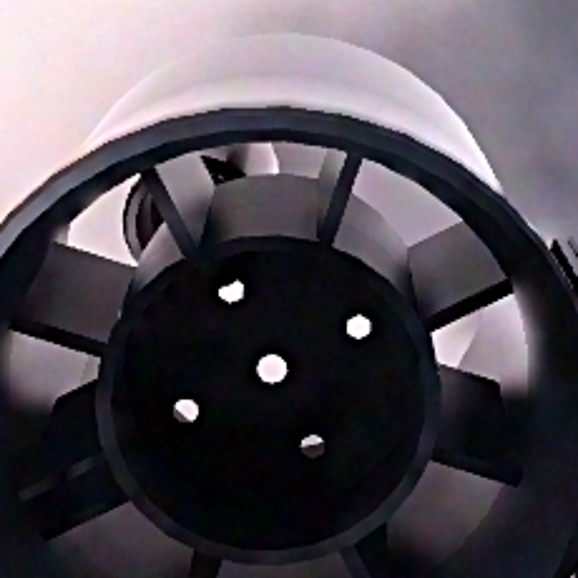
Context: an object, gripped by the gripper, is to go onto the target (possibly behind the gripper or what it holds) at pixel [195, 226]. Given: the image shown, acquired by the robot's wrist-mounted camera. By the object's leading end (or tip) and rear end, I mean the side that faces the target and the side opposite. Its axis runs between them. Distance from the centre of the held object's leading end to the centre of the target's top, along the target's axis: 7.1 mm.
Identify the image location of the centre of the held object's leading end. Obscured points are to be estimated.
(282,253)
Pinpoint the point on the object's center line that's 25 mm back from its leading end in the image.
(275,333)
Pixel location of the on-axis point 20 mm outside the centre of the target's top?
(173,297)
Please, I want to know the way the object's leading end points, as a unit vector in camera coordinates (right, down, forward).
[-0.03, -0.12, 0.99]
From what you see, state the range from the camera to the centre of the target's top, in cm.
17.9 cm
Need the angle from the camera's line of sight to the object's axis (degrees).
18.1
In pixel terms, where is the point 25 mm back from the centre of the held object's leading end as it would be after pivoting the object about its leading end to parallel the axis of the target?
(266,354)
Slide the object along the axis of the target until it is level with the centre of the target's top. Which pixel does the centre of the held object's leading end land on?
(285,230)
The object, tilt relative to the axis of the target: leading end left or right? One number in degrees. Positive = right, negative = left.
-0.7
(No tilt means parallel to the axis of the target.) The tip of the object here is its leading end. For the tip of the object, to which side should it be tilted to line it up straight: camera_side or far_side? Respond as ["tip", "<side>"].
["tip", "camera_side"]
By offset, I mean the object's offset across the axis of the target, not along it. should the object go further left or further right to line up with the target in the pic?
further left
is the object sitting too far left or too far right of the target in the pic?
too far right
